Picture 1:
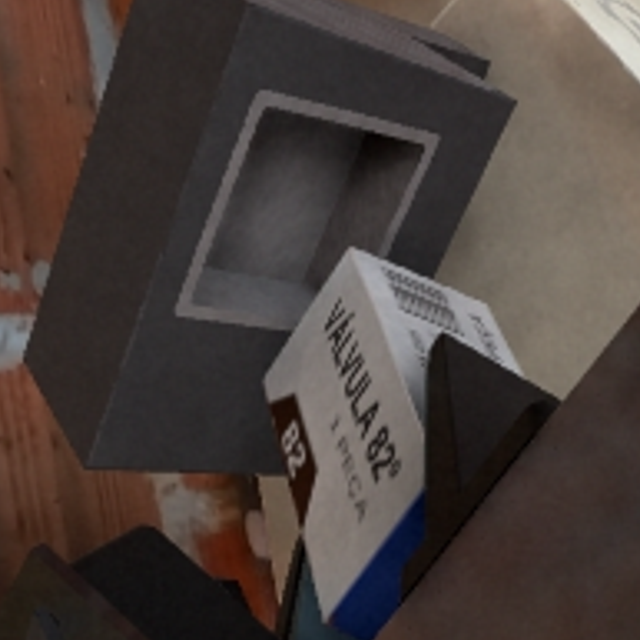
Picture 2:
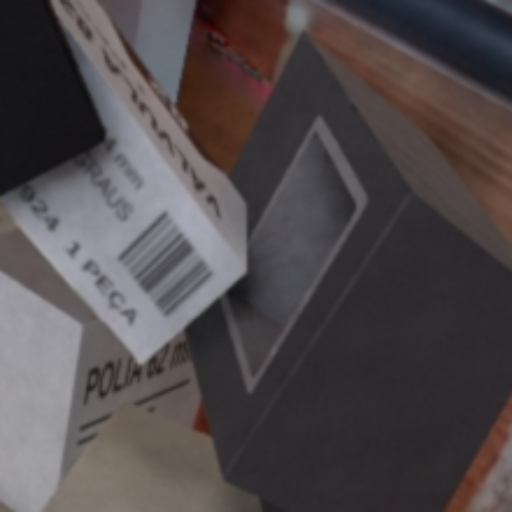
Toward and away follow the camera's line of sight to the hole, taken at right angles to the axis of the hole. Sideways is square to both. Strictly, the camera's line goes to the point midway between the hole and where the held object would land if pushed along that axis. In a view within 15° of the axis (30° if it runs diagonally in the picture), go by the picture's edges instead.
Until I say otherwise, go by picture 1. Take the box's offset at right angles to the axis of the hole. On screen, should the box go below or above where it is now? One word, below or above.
above
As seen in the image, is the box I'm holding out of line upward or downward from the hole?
downward
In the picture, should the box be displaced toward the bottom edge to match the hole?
No
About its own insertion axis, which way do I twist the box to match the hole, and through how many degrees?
Counterclockwise, through 6 degrees.
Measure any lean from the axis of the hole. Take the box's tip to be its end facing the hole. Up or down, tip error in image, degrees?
Up 14°
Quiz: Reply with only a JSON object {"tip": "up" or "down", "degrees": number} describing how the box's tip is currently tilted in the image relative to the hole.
{"tip": "up", "degrees": 14}
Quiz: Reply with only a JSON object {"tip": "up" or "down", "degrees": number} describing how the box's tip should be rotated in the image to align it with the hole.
{"tip": "down", "degrees": 14}
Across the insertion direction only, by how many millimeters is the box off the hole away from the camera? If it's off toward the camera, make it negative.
+27.8 mm
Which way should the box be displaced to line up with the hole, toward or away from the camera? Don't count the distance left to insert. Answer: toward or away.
toward
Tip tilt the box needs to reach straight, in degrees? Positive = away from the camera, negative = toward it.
-15°
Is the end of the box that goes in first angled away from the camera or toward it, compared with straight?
away
